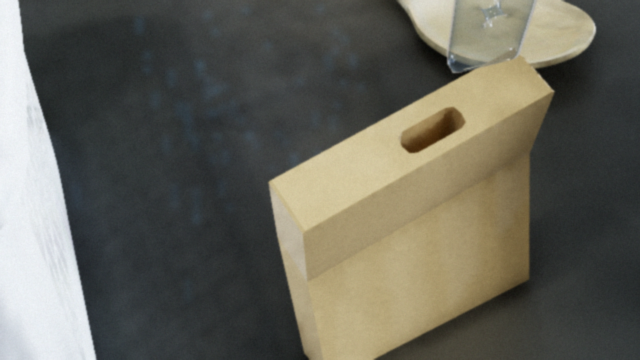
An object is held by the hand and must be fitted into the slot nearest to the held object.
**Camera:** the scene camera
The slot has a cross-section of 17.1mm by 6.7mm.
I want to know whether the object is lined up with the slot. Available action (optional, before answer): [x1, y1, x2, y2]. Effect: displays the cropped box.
[370, 0, 610, 240]
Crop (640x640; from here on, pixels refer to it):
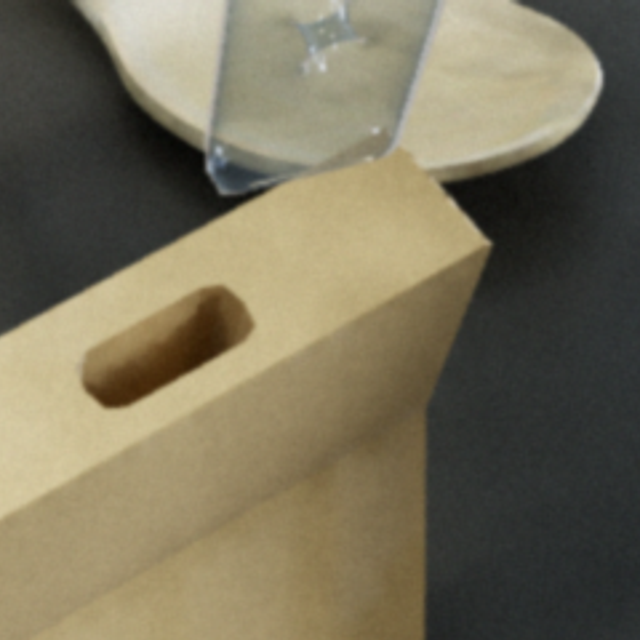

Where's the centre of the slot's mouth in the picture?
(165, 346)

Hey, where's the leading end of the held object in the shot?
(298, 155)

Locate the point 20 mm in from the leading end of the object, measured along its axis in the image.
(331, 31)

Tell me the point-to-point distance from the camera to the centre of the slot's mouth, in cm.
20.5 cm

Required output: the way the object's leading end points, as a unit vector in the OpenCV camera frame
[0.05, 0.33, 0.94]

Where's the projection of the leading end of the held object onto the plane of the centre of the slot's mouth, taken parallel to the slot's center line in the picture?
(265, 286)

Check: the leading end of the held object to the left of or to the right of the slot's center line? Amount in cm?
Right, 0.75 cm

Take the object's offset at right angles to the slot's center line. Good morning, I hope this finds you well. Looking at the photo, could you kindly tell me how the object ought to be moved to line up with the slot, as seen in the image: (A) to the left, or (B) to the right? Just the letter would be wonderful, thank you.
A

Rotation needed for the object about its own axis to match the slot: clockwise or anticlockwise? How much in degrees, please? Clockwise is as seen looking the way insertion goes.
Anticlockwise, 18°

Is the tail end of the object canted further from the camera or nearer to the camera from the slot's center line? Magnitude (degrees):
Nearer, 8°

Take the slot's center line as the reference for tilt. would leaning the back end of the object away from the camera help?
yes

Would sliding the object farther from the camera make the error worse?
Yes

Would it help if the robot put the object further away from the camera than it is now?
No

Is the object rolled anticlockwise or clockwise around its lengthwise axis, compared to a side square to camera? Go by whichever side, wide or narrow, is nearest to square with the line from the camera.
Anticlockwise
